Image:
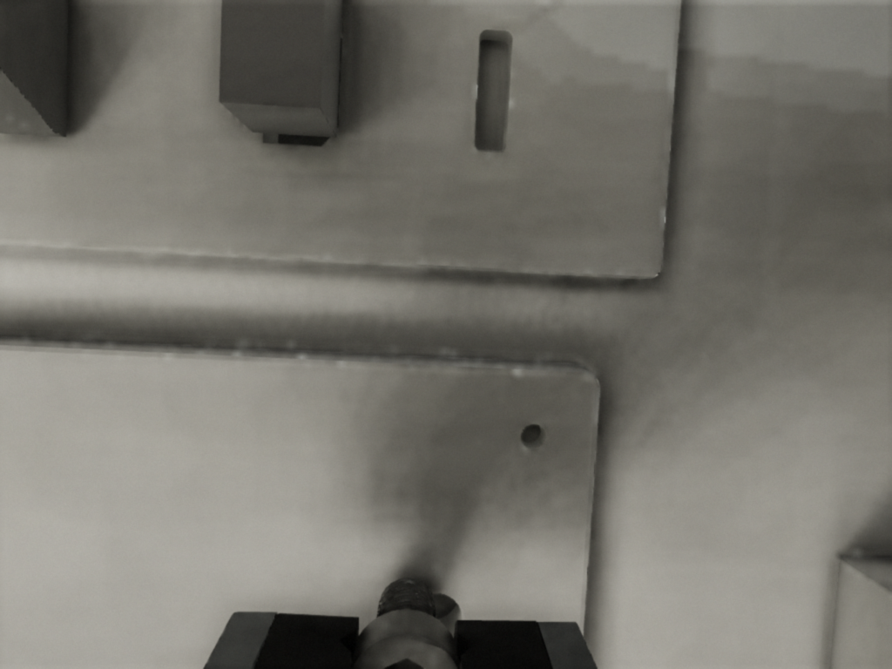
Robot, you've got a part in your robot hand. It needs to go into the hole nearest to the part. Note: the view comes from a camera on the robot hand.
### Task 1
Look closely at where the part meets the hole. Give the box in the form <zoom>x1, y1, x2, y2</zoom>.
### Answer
<zoom>270, 439, 500, 669</zoom>
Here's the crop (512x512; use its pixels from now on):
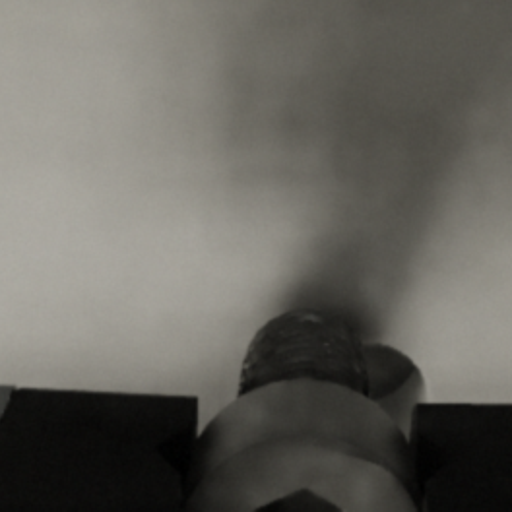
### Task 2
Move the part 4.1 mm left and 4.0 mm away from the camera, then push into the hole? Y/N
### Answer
No. That move goes the wrong way. Swing the part's tail end 7° away from the camera, pivoting on its leading end. Shift the part 4.1 mm right and 4.0 mm away from the camera. Then guide it straight in.
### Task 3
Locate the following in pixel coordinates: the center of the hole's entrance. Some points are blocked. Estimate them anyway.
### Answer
x=366, y=404
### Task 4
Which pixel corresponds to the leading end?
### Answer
x=304, y=369
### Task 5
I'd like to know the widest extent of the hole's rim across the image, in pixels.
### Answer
122 px
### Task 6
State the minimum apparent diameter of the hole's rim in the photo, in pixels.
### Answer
117 px
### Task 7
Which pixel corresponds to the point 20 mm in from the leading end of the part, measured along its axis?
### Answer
x=300, y=496
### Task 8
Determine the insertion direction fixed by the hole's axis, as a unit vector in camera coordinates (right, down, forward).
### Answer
[-0.04, -0.07, 1.00]
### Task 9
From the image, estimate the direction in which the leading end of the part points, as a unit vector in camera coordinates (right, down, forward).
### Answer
[-0.04, 0.04, 1.00]
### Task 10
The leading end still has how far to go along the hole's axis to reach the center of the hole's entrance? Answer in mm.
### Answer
3.0 mm
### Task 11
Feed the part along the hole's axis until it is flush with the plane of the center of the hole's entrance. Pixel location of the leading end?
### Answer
x=305, y=349
